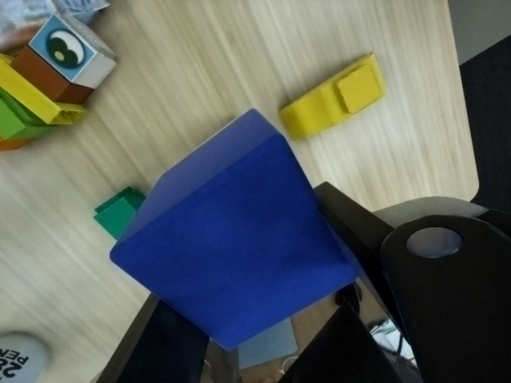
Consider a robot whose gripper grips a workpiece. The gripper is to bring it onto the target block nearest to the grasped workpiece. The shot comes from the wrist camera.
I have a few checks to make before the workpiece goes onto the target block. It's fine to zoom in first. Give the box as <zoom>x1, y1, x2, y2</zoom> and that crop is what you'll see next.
<zoom>100, 30, 390, 320</zoom>
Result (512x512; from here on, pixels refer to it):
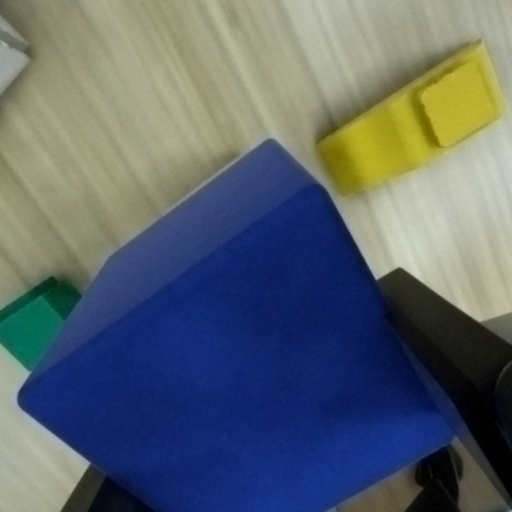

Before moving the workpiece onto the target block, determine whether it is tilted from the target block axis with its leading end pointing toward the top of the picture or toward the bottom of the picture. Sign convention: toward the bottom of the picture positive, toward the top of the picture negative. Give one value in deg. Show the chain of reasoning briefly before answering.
Leading end at (245, 279)
50 mm back along its center line: (263, 411)
If it were straight, that would be at (262, 373)
The difference has a component of 40.1 px toward the bottom of the picture
At about 5.74 px/mm, that's 40.1 / 5.74 = 7.0 mm
Its tail end leans asin(7.0 / 50) = 8° that way, so its leading end points toward the top of the picture
Final answer: -8

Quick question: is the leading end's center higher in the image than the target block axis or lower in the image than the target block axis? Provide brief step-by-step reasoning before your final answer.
Leading end at (245, 279), target block at (244, 250)
Gap along the axis ≈ 65.4 mm
Pushed straight on, it lands at (237, 236)
Its miss has a component of 14.3 px toward the top of the picture
Scale that way ≈ 2.3 px/mm
Offset = 14.3 / 2.3 = 6.2 mm
Final answer: Higher

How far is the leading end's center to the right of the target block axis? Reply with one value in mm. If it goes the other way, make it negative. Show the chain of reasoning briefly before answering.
Leading end at (245, 279), target block at (244, 250)
Gap along the axis ≈ 65.4 mm
Pushed straight on, it lands at (237, 236)
Its miss has a component of 6.4 px to the left
Scale that way ≈ 2.34 px/mm
Offset = 6.4 / 2.34 = 2.7 mm
Final answer: -2.7

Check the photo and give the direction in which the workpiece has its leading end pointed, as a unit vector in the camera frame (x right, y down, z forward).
[-0.13, -0.43, 0.90]
